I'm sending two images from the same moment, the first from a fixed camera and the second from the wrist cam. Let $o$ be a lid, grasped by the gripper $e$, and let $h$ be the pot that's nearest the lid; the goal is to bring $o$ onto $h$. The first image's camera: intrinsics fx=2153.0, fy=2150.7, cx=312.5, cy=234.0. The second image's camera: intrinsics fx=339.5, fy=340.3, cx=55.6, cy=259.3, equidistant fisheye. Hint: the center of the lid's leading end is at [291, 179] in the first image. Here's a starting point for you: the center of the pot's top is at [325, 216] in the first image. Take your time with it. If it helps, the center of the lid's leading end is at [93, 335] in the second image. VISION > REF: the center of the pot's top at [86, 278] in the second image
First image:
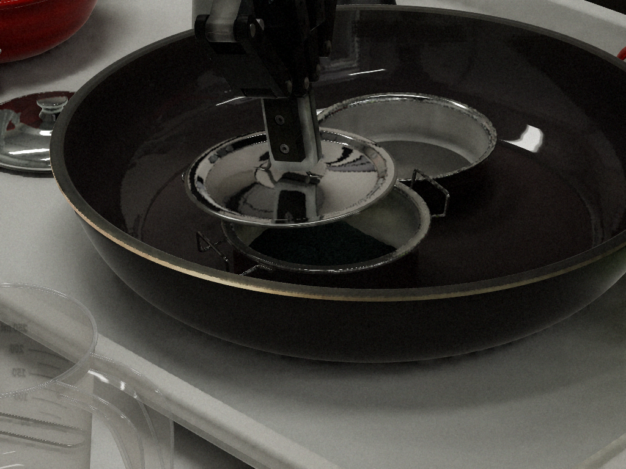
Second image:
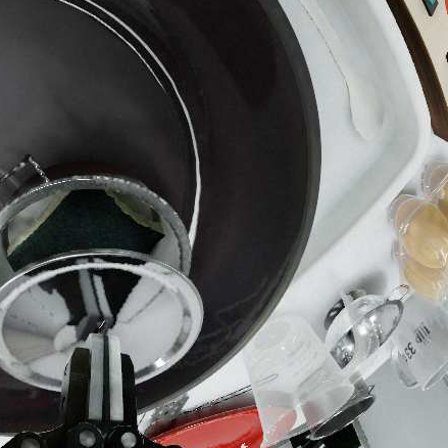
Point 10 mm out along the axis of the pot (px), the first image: [325, 197]
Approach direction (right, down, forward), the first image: [0.01, 0.87, 0.50]
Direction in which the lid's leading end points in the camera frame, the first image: [0.05, 0.87, 0.49]
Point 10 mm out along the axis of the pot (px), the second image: [88, 293]
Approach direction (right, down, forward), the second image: [-0.01, -0.61, 0.80]
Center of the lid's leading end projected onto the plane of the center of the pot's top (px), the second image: [89, 303]
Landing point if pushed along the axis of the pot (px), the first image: [291, 216]
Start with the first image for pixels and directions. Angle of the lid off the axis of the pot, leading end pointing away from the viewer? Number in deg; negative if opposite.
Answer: -1
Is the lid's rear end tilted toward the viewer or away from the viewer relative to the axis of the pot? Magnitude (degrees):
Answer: Away, 1°
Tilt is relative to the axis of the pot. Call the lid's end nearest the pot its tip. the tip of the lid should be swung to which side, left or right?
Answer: left
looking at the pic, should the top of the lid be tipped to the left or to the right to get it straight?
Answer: right
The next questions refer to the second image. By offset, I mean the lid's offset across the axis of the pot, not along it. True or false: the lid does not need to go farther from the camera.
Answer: True
